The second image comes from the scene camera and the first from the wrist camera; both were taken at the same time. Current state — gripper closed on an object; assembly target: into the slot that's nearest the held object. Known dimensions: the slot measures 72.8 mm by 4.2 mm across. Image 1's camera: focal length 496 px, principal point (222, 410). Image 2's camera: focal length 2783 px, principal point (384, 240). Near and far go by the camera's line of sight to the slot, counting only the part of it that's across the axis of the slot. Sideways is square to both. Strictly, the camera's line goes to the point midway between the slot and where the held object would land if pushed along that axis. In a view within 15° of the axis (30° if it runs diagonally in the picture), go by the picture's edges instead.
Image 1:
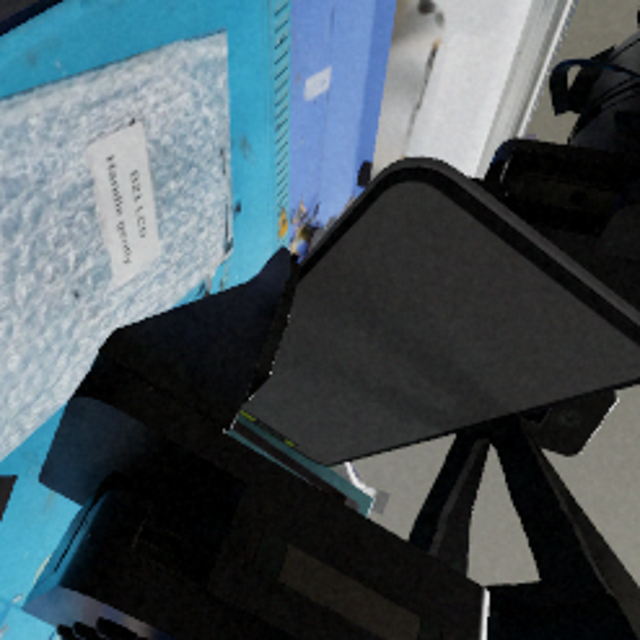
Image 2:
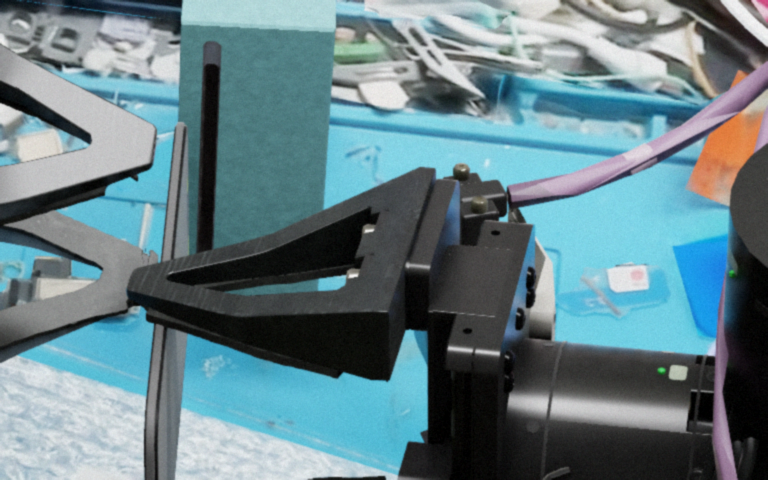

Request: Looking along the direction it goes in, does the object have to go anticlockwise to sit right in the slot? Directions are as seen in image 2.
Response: No
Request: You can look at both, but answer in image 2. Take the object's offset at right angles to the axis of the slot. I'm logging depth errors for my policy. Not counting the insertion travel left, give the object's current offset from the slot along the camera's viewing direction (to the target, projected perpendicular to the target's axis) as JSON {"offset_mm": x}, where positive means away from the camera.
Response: {"offset_mm": 15.5}
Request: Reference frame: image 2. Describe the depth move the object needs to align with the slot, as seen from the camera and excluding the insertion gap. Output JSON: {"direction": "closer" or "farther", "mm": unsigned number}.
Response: {"direction": "closer", "mm": 15.5}
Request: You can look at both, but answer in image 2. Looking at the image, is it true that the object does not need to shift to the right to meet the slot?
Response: No
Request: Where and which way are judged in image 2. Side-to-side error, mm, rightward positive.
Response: -6.2 mm
